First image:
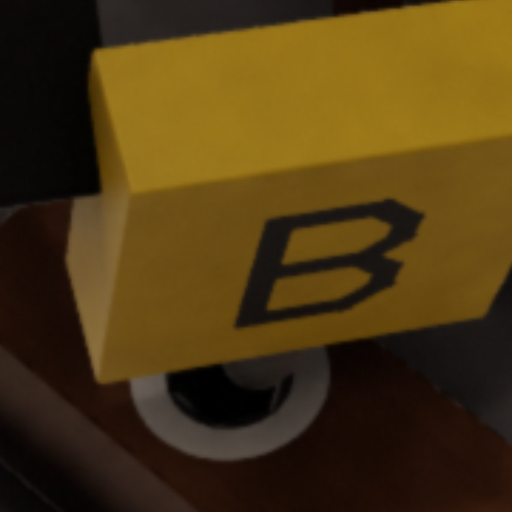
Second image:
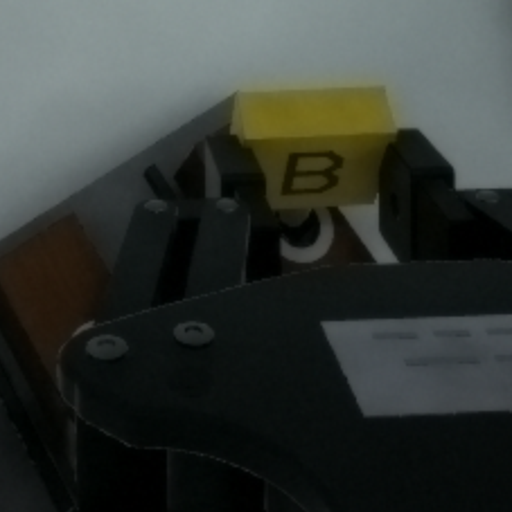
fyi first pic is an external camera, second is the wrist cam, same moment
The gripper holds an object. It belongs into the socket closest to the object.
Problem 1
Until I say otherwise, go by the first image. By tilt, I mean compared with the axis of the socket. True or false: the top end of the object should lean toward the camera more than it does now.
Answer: False

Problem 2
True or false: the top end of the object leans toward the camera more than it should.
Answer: True

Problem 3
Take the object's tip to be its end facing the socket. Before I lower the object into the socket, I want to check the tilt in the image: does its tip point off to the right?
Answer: No

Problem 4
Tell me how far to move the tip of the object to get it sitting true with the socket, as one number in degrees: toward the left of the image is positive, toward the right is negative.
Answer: -10°

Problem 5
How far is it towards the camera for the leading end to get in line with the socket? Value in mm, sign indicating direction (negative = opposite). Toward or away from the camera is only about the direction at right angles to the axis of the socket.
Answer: -1

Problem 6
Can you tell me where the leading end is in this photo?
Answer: (254, 361)

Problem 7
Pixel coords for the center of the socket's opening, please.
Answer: (229, 374)

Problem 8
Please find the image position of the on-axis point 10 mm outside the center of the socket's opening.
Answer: (219, 290)

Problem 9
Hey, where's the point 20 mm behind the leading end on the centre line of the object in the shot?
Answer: (301, 221)

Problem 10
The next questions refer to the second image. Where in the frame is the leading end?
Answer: (291, 215)

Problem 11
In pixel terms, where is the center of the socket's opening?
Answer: (297, 223)

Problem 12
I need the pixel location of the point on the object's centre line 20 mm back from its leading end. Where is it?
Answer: (304, 158)

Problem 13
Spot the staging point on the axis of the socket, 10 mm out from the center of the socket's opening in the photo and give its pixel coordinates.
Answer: (314, 206)

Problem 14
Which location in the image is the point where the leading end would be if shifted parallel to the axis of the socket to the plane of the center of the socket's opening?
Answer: (288, 218)

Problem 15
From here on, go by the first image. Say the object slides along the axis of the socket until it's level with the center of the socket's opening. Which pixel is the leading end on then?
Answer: (255, 377)
